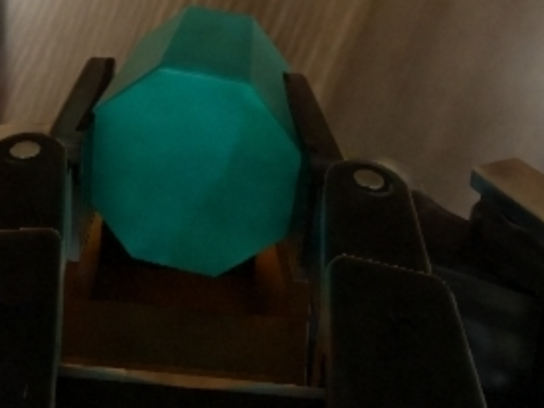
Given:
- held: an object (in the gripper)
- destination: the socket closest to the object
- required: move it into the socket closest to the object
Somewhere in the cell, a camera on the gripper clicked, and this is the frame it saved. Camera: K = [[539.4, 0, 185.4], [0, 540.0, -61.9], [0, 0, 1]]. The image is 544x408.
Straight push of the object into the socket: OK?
Not yet. Swing the object's tail end 3° left and 7° away from the camera, pivoting on its leading end. Turn it 7° counterclockwise, as seen from its tail end. Move the object 4.9 mm away from the camera. Then slide it straight in.
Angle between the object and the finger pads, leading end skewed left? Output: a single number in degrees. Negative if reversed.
4
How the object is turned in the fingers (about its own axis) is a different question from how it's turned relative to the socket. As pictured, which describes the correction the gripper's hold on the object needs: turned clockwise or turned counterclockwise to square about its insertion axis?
It needs to be turned counterclockwise.
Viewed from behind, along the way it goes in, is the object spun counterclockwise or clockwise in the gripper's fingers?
clockwise
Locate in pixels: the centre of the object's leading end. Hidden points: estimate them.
(187, 200)
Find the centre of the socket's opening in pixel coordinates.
(182, 237)
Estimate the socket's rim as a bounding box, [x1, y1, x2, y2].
[68, 181, 293, 318]
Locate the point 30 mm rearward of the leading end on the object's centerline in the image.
(208, 70)
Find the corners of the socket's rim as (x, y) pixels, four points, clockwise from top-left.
(105, 181), (261, 196), (293, 318), (68, 297)
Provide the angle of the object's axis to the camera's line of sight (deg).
55°
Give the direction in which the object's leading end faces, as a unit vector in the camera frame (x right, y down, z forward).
[-0.14, 0.98, 0.16]
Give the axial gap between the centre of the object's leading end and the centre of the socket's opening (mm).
11.2 mm
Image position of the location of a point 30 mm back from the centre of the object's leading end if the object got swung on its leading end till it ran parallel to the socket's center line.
(200, 63)
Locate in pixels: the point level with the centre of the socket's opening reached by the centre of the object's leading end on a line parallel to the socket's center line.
(183, 251)
